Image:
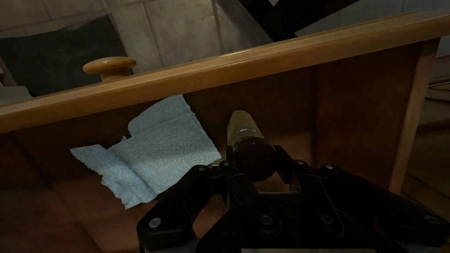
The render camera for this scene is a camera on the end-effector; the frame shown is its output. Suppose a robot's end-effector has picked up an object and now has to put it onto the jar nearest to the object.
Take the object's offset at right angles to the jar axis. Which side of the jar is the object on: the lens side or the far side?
the far side
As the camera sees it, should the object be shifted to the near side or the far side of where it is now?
the near side
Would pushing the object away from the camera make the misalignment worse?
Yes
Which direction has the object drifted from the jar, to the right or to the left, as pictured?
It has drifted to the right.
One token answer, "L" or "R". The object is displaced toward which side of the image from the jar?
R
